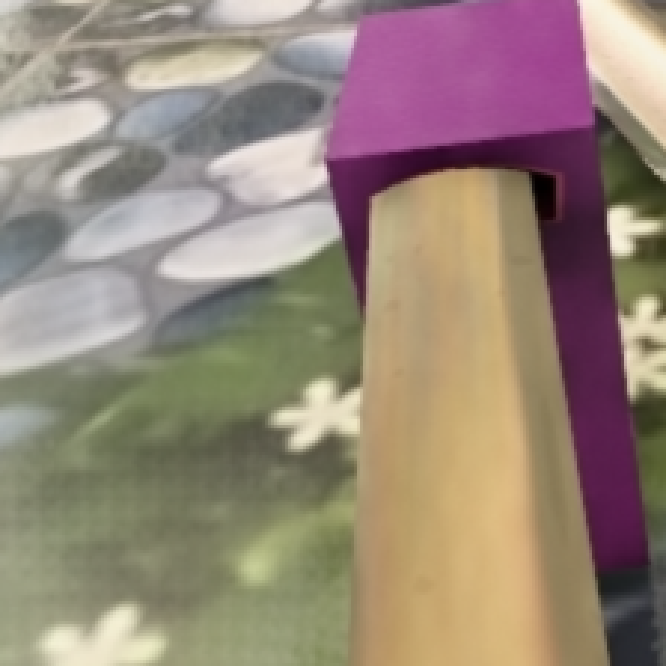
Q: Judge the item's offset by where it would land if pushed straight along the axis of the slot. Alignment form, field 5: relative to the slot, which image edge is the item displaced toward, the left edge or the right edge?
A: Left edge

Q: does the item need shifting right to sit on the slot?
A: yes

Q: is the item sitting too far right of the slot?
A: no

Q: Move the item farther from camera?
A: Yes

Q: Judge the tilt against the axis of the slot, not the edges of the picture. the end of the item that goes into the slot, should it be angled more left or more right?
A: right
